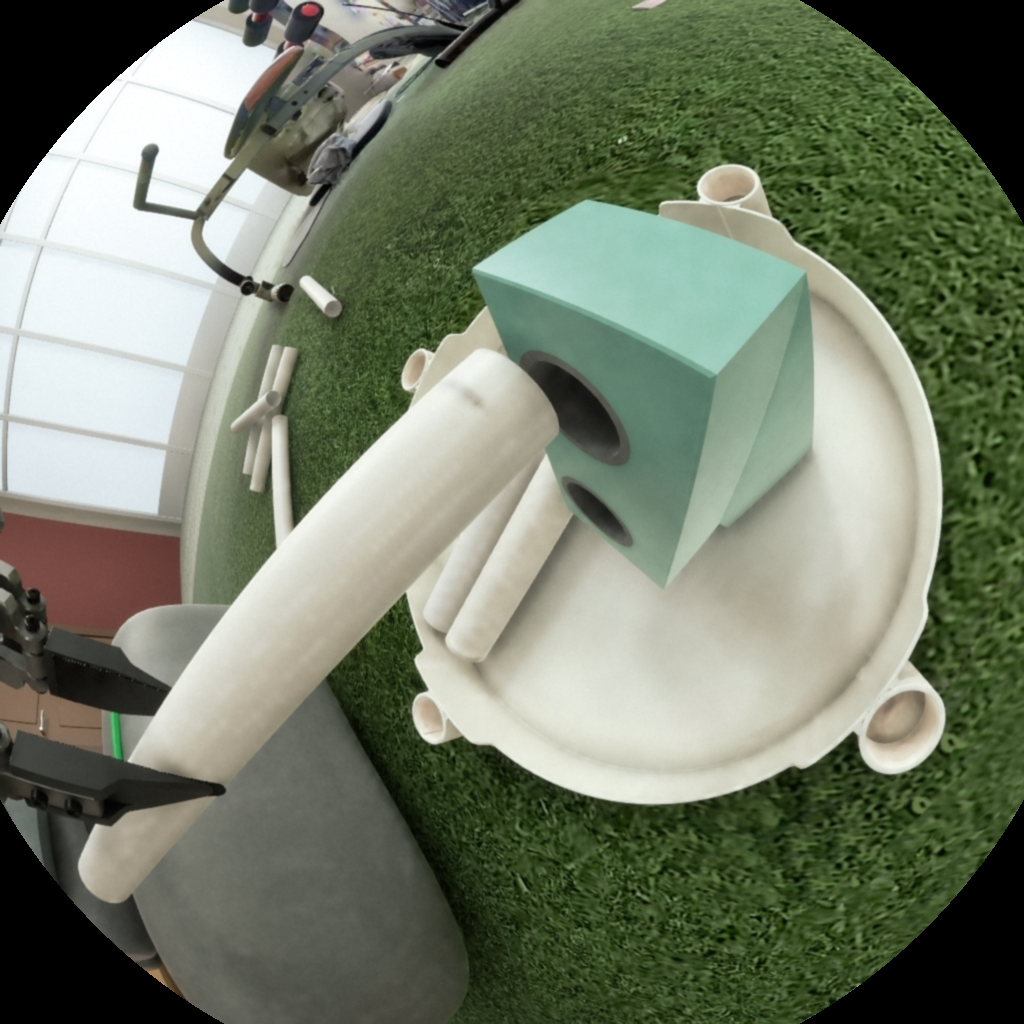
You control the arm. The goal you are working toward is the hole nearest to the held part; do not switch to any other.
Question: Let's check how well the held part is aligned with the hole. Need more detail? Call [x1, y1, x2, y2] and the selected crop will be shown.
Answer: [110, 90, 700, 680]
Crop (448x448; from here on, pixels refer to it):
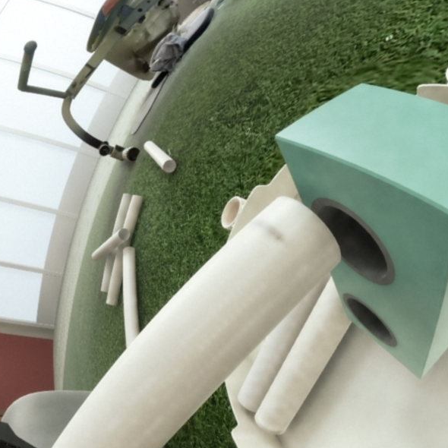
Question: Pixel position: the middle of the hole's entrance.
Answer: (351, 243)
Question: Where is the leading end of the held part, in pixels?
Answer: (307, 230)
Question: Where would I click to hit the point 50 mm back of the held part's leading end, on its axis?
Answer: (197, 340)
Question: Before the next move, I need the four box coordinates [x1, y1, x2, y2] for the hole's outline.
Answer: [317, 205, 387, 278]
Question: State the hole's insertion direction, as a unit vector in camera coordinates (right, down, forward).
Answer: [0.71, -0.69, 0.10]
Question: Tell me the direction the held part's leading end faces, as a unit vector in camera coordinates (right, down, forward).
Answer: [0.68, -0.71, 0.15]
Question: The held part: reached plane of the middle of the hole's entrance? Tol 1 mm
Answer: No
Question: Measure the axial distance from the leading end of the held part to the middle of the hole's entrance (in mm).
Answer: 6.2 mm
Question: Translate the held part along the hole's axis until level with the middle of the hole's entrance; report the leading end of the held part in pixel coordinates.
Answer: (320, 219)
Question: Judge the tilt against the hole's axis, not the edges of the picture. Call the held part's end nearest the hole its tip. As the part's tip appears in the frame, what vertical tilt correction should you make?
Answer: Tip tilted down
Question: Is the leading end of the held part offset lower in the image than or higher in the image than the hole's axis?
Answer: Higher
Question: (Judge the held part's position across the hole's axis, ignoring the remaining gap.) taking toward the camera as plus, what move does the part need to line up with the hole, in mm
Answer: +5.5 mm
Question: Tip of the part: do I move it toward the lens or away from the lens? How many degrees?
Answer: Toward the lens, 3°
